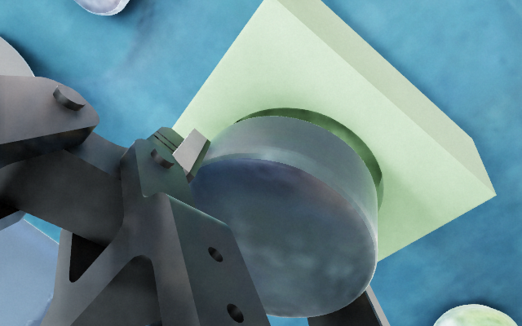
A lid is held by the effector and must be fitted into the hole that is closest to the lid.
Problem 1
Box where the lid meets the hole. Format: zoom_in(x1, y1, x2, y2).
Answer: zoom_in(110, 0, 420, 310)
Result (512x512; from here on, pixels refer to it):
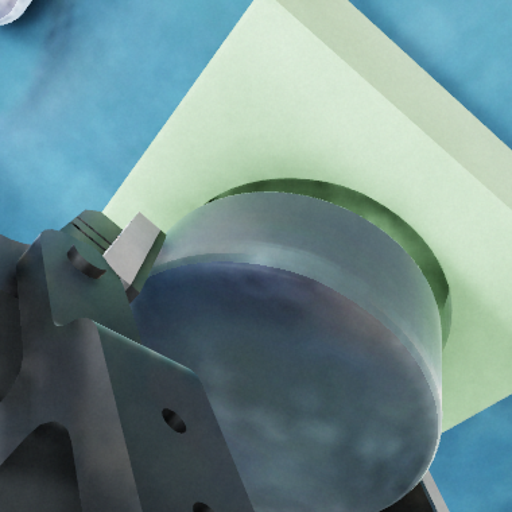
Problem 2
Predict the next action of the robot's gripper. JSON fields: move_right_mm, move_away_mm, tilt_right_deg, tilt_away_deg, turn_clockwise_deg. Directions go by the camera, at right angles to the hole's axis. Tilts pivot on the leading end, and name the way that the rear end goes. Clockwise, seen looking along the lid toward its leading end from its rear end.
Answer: {"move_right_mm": 2.4, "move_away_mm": 8.1, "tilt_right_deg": 1, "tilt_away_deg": 0, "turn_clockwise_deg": 0}
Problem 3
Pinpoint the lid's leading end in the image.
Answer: (284, 327)
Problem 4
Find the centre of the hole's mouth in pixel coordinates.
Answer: (300, 310)
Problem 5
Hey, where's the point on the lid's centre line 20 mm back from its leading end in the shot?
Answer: (260, 397)
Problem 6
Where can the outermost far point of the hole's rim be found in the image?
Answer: (272, 406)
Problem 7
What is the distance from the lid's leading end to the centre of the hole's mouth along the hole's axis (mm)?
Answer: 17 mm
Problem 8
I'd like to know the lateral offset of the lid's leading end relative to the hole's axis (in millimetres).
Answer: 8 mm
